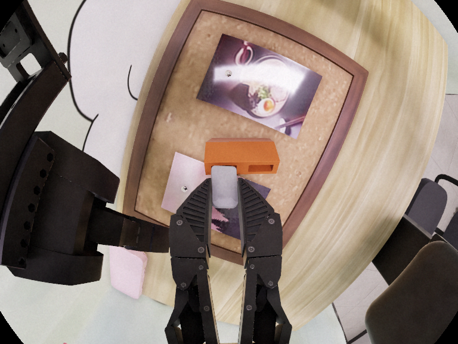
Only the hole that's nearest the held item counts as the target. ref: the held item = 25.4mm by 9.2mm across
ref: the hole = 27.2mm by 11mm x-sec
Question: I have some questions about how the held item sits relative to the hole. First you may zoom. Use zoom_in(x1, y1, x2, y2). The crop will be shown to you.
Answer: zoom_in(170, 130, 270, 230)
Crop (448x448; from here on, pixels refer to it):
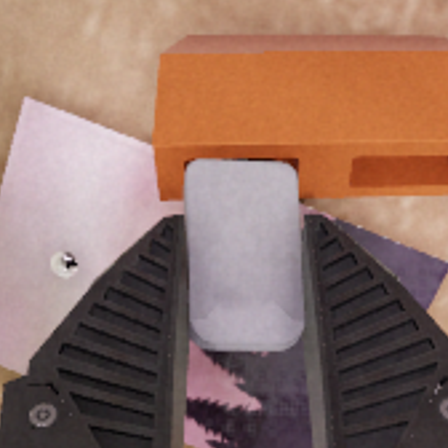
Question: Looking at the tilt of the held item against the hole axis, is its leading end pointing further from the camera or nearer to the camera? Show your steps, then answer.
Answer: If it were straight, the held item would be seen about 48° from end-on
It's seen about 56° from end-on
Its back end leans 56 - 48 = 8° further from the camera, so its leading end points nearer to the camera
So: nearer
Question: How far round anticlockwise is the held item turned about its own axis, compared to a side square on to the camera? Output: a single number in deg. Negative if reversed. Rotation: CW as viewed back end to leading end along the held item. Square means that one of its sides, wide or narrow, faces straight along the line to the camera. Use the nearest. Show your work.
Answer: Across its leading end, its midline runs from (187, 167) to (290, 171)
Square to the camera, that would run from (187, 172) to (290, 167)
So it's rolled about 9° clockwise
So: -9
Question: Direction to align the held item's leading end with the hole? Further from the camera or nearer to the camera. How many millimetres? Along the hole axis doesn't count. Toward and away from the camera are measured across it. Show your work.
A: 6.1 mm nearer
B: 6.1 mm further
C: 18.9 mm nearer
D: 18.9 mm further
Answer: Leading end at (239, 169), hole at (242, 174)
Gap along the axis ≈ 4.1 mm
Pushed straight in, it lands at (239, 156)
Its miss has a component of 17.5 px nearer to the camera
Scale that way ≈ 2.86 px/mm
Offset = 17.5 / 2.86 = 6.1 mm
So: B
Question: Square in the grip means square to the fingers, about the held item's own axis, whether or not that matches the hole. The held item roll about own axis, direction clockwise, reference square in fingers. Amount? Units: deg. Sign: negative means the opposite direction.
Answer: 8
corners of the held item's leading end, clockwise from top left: (189, 156), (293, 160), (286, 182), (186, 179)
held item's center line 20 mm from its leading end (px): (242, 246)
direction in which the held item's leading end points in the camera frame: [-0.05, -0.84, 0.54]
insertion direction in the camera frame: [-0.03, -0.76, 0.65]
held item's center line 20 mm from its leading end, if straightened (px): (240, 239)
